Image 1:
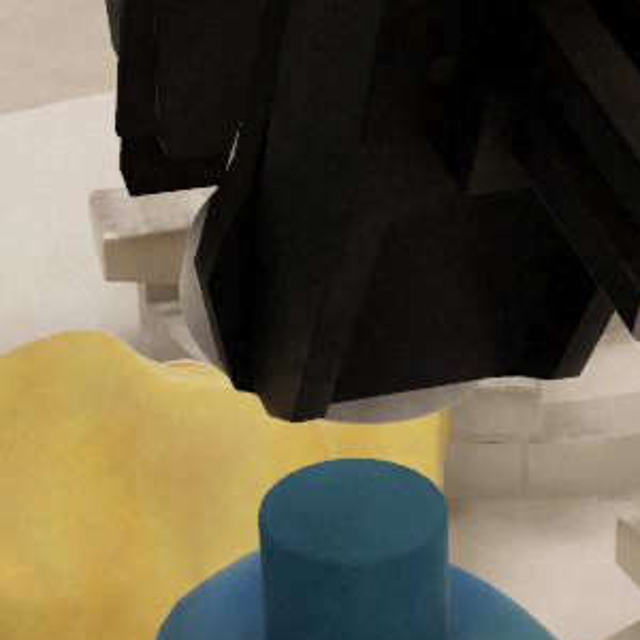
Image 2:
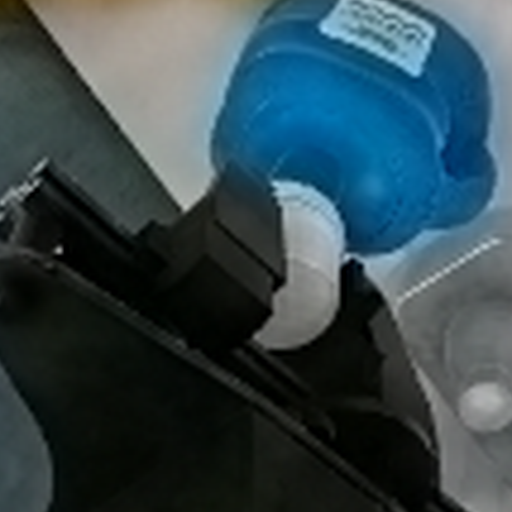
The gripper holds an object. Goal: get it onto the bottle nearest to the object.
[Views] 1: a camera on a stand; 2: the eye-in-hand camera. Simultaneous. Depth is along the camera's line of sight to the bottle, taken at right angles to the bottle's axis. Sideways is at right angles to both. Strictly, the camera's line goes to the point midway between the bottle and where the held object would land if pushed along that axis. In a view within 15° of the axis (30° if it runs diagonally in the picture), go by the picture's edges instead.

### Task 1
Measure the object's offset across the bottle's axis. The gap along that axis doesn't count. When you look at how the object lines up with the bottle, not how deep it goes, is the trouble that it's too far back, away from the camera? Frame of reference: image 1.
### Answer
No

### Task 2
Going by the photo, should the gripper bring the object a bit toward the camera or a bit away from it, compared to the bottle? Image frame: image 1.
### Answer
A bit away from the camera, 1 mm.

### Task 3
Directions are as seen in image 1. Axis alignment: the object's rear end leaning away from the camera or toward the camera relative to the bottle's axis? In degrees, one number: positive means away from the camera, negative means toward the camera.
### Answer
-11

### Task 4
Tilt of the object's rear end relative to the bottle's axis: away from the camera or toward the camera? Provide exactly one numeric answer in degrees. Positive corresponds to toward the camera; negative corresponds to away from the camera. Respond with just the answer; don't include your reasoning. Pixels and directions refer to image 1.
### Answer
11

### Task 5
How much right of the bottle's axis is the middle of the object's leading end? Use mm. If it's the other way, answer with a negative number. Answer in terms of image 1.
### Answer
-1

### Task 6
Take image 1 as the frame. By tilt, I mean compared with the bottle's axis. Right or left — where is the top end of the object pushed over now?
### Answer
It is pushed over to the right.

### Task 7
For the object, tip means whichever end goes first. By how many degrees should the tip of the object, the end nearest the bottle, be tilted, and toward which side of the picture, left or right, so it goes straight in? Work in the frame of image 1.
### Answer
12° to the right
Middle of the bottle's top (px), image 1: (353, 507)
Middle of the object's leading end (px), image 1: (339, 315)
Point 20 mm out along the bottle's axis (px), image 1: (344, 291)
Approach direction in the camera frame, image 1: [0.02, 0.82, 0.58]
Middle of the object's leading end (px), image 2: (277, 237)
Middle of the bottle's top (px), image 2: (298, 199)
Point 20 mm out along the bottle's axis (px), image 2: (276, 236)
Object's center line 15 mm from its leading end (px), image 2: (280, 278)
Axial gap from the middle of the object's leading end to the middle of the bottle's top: 18 mm
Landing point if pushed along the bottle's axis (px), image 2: (297, 203)
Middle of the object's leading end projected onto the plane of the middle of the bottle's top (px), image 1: (347, 512)

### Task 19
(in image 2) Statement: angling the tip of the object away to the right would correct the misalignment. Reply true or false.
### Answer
true
